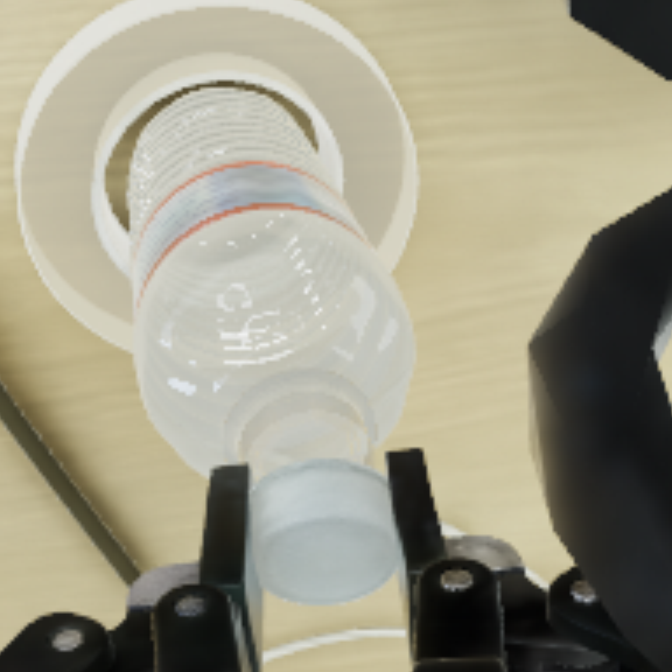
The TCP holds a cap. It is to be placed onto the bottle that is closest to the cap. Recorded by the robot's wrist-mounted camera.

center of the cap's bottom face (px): (321, 511)
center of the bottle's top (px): (310, 470)
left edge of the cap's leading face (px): (243, 524)
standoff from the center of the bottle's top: 10.5 mm
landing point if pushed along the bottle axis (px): (311, 480)
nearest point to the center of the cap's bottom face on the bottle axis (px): (320, 501)
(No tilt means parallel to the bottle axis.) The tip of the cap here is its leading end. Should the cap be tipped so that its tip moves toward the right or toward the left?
Its tip should move toward the left.
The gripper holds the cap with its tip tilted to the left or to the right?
The tip is tilted to the right.
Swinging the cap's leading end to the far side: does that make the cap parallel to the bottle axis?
yes
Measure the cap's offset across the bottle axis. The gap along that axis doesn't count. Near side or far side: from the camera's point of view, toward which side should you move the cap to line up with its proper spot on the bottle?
Near side
